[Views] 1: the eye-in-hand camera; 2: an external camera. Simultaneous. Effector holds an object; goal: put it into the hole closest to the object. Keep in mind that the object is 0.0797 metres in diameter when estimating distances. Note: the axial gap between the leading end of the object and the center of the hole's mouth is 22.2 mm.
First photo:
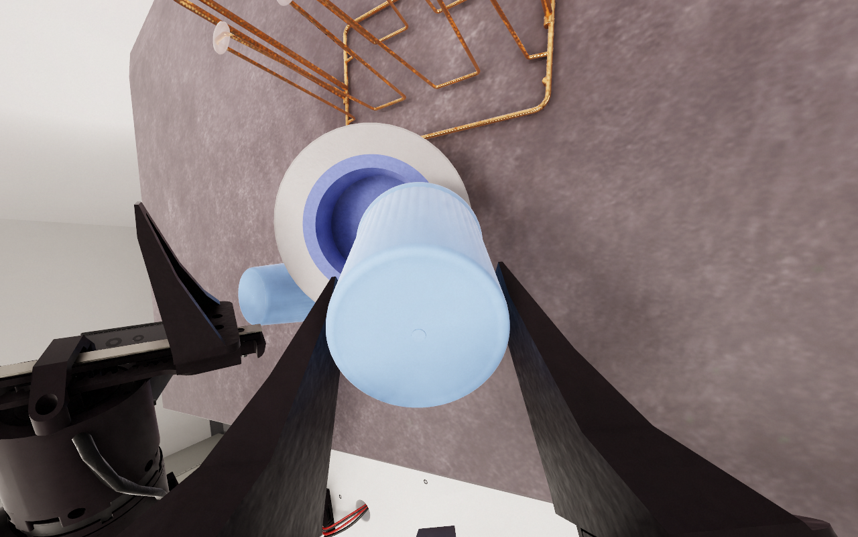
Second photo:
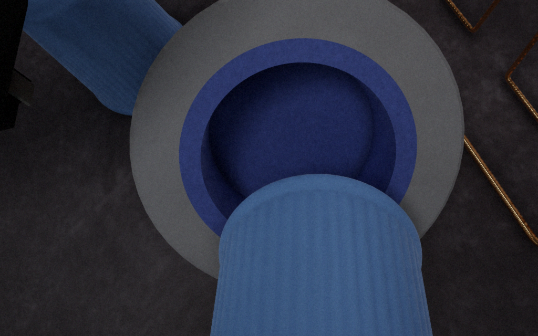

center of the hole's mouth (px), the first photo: (374, 228)
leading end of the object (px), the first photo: (419, 247)
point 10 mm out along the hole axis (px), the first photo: (371, 228)
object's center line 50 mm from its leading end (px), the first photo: (419, 273)
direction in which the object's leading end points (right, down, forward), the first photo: [-0.03, -0.32, 0.95]
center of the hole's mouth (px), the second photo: (298, 162)
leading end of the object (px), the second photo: (317, 260)
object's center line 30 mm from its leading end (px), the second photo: (318, 318)
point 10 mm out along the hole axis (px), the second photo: (301, 171)
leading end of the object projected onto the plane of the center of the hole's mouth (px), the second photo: (310, 231)
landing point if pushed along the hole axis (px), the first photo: (420, 244)
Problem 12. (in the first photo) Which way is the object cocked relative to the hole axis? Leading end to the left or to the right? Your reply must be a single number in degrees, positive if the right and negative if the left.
0
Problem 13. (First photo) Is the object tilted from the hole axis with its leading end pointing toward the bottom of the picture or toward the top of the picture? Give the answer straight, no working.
up
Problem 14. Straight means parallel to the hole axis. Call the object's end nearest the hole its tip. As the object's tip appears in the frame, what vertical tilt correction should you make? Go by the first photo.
Tip tilted down
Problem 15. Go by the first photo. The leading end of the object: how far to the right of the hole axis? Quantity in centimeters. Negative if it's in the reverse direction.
3.2
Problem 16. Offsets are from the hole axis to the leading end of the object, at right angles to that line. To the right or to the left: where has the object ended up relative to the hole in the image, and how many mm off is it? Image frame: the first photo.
To the right, 32 mm
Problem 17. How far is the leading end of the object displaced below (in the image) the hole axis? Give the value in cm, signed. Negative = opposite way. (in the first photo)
1.1
